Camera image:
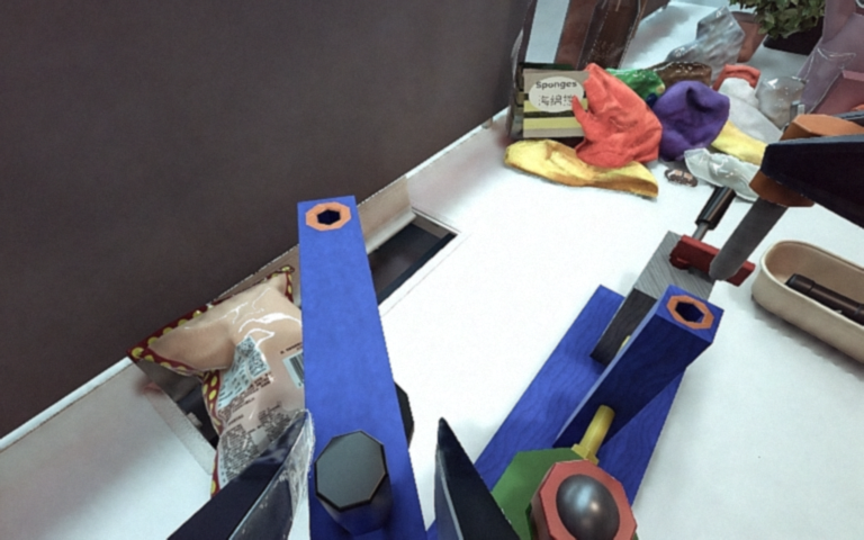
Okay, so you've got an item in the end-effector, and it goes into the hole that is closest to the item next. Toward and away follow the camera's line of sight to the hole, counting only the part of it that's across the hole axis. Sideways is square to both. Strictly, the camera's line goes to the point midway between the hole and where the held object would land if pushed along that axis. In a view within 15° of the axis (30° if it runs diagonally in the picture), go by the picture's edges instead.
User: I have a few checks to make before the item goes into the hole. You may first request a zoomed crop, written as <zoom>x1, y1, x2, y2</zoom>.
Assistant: <zoom>650, 170, 830, 350</zoom>
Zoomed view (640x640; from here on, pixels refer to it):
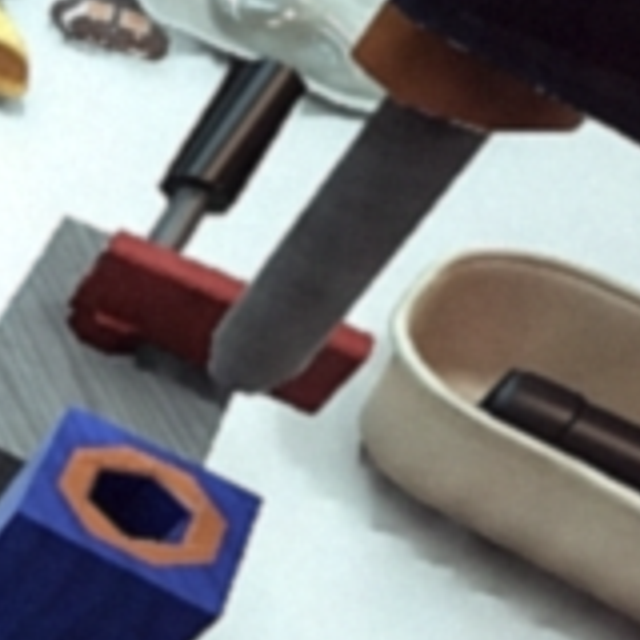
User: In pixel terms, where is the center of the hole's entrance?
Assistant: x=141, y=503
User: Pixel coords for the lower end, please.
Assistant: x=236, y=378
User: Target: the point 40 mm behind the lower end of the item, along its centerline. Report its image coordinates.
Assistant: x=436, y=116
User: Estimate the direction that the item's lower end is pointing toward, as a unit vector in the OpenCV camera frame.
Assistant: [0.00, 0.72, 0.70]
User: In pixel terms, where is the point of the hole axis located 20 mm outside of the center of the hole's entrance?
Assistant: x=225, y=408
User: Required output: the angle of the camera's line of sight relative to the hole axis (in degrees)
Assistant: 50°
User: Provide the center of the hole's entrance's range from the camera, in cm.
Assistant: 22.3 cm
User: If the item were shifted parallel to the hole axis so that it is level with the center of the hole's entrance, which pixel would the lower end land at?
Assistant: x=148, y=479
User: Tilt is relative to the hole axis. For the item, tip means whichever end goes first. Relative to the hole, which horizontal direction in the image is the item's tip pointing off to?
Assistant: Right
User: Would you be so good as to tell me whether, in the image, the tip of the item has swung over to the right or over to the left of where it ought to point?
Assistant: It has swung 3° over to the right.
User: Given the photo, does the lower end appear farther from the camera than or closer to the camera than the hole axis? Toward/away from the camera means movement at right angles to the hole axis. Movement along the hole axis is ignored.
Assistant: farther
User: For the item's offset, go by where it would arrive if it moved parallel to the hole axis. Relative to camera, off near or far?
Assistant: Far
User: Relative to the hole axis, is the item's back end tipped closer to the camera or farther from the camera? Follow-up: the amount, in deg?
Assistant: 0°
